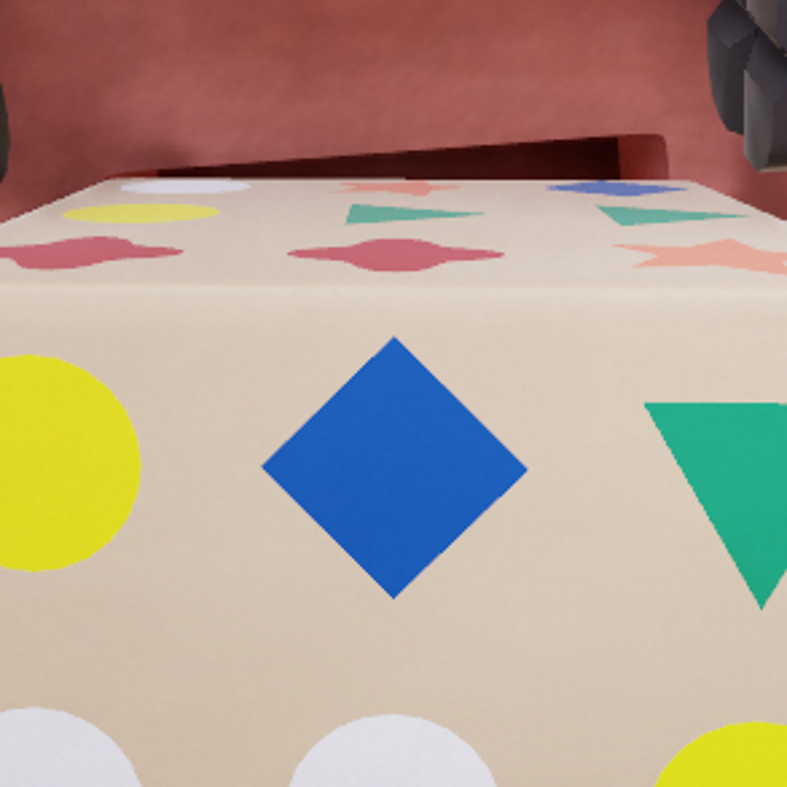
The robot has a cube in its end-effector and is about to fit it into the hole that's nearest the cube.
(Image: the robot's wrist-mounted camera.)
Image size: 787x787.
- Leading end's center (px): (397, 468)
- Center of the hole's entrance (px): (402, 431)
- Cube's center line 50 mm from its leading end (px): (394, 752)
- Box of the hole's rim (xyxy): [99, 131, 700, 716]
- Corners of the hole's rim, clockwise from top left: (99, 173), (666, 131), (700, 685), (149, 716)
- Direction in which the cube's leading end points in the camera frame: [0.04, -0.07, 1.00]
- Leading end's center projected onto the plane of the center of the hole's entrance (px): (398, 438)

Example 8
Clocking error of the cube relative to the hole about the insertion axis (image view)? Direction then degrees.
CW 4.4 deg

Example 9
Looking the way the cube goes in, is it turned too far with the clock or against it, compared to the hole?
With it

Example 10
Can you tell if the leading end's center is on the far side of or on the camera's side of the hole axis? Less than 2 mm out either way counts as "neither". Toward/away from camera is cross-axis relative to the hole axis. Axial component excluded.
neither

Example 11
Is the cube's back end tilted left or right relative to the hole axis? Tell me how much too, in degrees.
Left, 0.2 deg

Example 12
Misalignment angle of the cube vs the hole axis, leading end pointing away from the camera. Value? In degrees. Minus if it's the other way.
0.2

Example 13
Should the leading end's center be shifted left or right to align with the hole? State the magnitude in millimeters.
0 mm
